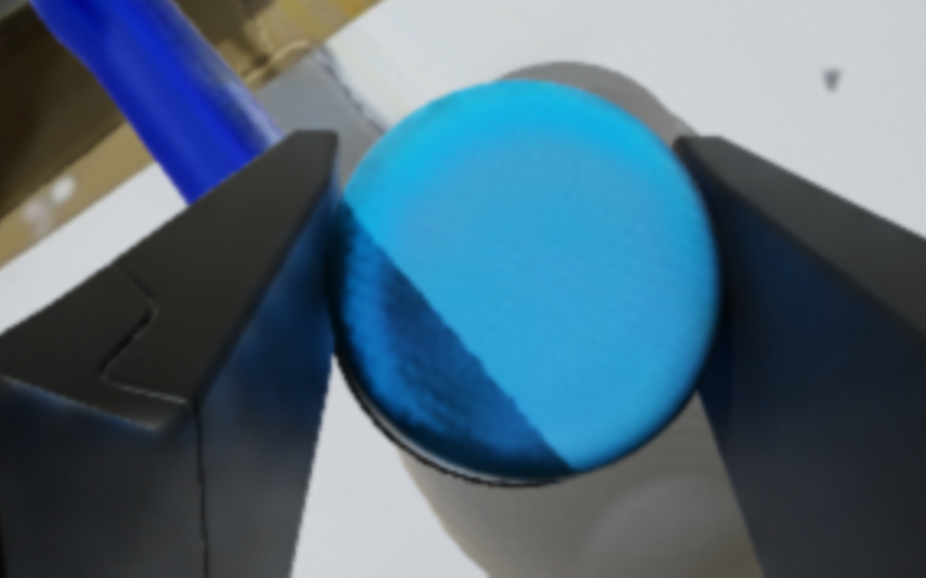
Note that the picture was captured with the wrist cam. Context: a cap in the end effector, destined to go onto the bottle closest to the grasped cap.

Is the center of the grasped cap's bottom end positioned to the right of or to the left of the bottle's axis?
left
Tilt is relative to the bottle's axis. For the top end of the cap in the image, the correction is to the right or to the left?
left
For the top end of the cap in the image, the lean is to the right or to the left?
right
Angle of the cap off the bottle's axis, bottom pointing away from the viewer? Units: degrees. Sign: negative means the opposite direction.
+16
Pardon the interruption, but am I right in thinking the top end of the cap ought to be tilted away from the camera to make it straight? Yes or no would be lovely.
Yes
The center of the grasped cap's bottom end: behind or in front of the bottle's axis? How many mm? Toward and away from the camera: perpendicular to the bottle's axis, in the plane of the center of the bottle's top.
in front, 15 mm
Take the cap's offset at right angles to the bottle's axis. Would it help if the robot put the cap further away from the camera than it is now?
Yes
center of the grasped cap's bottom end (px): [505, 297]
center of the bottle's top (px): [556, 170]
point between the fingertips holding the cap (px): [481, 188]
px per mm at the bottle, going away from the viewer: 8.9
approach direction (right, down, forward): [0.20, 0.52, 0.83]
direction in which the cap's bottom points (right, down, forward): [-0.05, 0.33, 0.94]
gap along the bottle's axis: 8 mm
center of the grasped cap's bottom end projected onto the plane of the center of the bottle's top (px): [518, 328]
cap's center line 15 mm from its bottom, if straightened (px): [478, 230]
